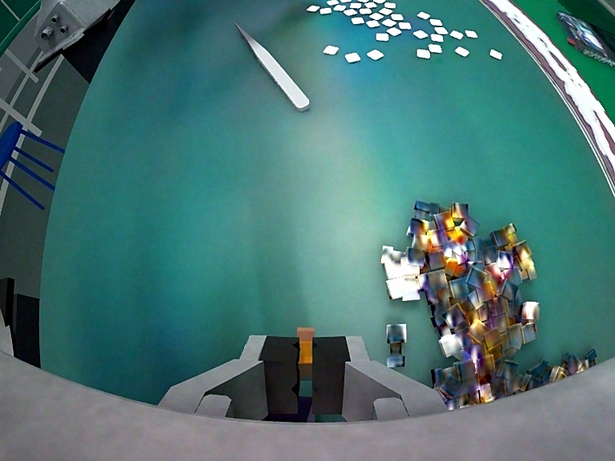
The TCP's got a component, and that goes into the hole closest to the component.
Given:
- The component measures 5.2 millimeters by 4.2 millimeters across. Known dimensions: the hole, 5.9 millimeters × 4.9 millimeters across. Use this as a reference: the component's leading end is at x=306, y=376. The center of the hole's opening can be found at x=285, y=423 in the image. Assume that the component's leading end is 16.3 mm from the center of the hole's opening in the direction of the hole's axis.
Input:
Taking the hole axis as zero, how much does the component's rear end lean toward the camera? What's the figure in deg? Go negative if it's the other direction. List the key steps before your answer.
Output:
If it were straight, the component would be seen about 64° from end-on
It's seen about 51° from end-on
Its rear end leans 64 - 51 = 13° toward the camera, so its leading end points away from the camera
Final answer: 13
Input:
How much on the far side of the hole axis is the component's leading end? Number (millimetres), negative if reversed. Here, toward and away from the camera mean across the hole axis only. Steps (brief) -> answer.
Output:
Leading end at x=306, y=376, hole at x=285, y=423
Gap along the axis ≈ 16.3 mm
Pushed straight in, it lands at x=307, y=418
Its miss has a component of 4.0 px away from the camera
Scale that way ≈ 1.63 px/mm
Offset = 4.0 / 1.63 = 2.5 mm
Final answer: 2.5
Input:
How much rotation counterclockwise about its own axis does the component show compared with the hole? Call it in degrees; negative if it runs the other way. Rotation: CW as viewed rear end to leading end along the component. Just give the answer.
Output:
8
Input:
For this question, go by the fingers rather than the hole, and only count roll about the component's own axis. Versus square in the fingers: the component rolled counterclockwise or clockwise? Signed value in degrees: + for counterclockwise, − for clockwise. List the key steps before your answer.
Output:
Across its leading end, its midline runs from x=297, y=376 to x=314, y=376
Square in the fingers, that would run from x=297, y=376 to x=314, y=376
So it's rolled about 0°
Final answer: 0
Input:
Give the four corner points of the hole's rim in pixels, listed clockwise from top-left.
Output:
x=278, y=418, x=296, y=420, x=293, y=428, x=275, y=426
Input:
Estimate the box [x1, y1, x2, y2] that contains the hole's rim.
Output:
[275, 418, 296, 428]
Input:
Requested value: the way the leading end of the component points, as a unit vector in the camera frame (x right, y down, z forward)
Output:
[0.01, 0.98, 0.18]
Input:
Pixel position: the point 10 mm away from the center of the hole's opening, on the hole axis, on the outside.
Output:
x=284, y=398
